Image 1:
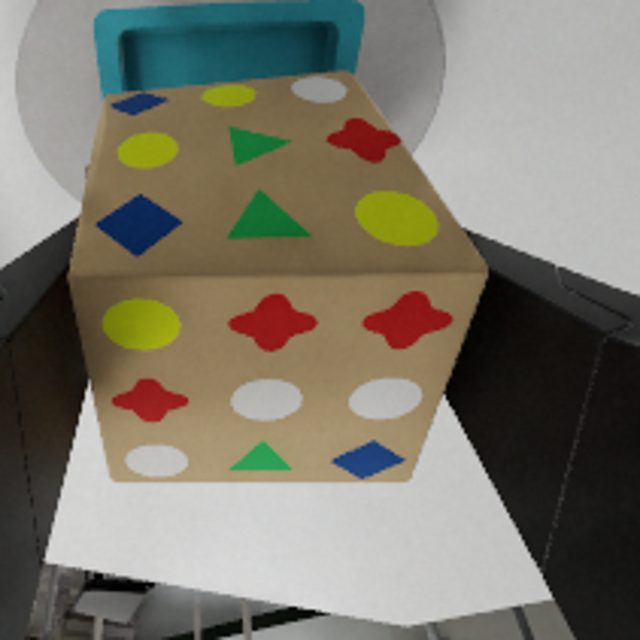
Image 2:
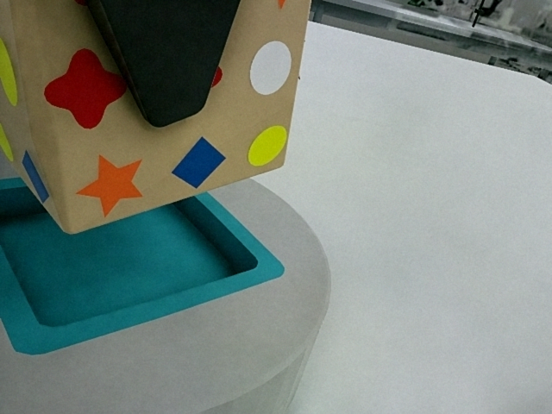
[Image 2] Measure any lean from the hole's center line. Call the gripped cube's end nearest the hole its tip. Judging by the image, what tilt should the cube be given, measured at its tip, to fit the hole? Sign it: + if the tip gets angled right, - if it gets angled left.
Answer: -6.5°
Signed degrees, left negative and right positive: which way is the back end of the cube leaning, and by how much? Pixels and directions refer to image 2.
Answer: -6.5°
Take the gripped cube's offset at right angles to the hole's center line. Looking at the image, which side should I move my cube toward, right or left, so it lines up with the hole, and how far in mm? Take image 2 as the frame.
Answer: Left, 0.9 mm
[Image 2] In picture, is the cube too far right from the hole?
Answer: Yes
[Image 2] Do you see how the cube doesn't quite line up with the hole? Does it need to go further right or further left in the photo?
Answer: It needs to go further left.
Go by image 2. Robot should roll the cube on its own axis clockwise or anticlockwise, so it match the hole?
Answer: clockwise
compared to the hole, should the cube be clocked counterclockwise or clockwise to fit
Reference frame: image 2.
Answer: clockwise
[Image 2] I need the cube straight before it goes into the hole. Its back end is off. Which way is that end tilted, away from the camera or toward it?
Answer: Toward the camera.
